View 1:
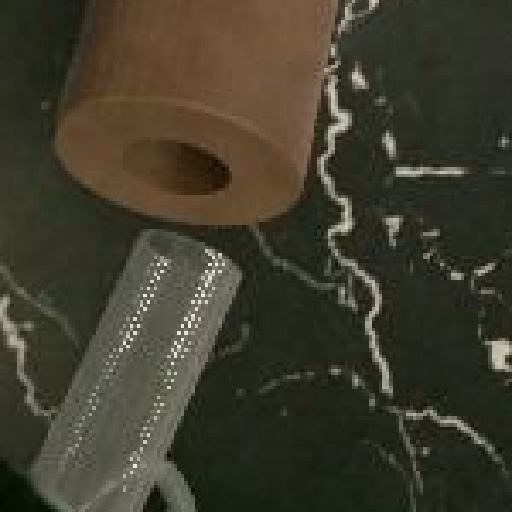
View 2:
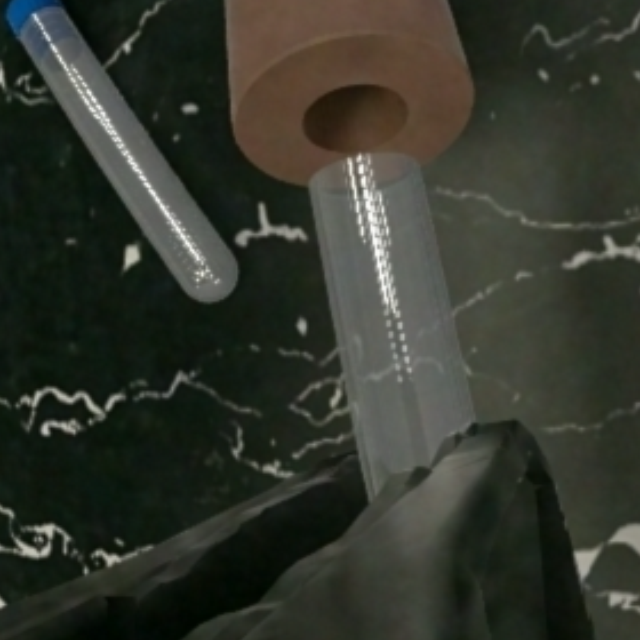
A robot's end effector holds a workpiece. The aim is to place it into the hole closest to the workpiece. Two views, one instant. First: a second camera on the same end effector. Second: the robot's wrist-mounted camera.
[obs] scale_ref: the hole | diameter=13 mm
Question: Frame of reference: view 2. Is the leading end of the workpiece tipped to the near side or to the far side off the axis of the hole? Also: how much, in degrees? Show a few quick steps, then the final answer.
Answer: If it were straight, the workpiece would be seen about 56° from end-on
It's seen about 68° from end-on
Its rear end leans 68 - 56 = 12° to the far side, so its leading end points to the near side
=> Near side, 12°
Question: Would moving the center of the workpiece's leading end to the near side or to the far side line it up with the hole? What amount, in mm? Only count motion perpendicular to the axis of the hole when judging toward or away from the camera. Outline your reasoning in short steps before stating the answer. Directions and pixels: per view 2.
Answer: View 2: leading end at [364, 176], hole at [355, 120]
View 1: leading end at [190, 256], hole at [176, 168]
Let g be the gap along the axis, d the offset away from view 2's camera, and s the offset to the right in view 2
s ≈ -0.2 mm
In view 2 it looks 6.2 mm out along the axis: 0.79 g + 0.62 d = 6.2
In view 1 it looks 3.8 mm across the axis (right is positive): -0.87 d + 0.49 s = 3.8
Solving: g = 11.4 mm, d = -4.5 mm
=> Far side, 4.5 mm
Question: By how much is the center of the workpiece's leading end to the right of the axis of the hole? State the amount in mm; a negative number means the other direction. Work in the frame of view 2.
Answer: -0.2
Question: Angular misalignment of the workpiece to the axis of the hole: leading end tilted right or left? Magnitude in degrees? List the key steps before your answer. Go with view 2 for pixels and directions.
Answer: Leading end at [364, 176]
20 mm back along its center line: [400, 356]
If it were straight, that would be at [396, 345]
The difference has a component of 2.4 px right
At about 10.11 px/mm, that's 2.4 / 10.11 = 0.2 mm
Its rear end leans asin(0.2 / 20) = 1° that way, so its leading end points left
=> Left, 1°
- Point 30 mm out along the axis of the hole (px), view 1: [117, 414]
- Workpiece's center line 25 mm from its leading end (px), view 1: [96, 467]
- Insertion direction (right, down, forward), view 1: [0.18, -0.86, 0.48]
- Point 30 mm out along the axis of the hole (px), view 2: [398, 348]
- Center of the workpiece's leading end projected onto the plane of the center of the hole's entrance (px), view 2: [349, 96]
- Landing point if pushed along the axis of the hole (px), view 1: [211, 166]
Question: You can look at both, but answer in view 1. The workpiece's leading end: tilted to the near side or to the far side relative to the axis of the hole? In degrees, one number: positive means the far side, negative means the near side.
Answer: -7
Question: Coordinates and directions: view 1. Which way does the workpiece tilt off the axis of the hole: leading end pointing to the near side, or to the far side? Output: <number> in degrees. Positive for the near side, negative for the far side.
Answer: 7
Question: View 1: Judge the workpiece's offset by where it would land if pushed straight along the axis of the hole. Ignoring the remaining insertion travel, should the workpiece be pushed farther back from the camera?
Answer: Yes.
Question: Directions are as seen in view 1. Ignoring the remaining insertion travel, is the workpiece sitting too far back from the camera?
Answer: No.
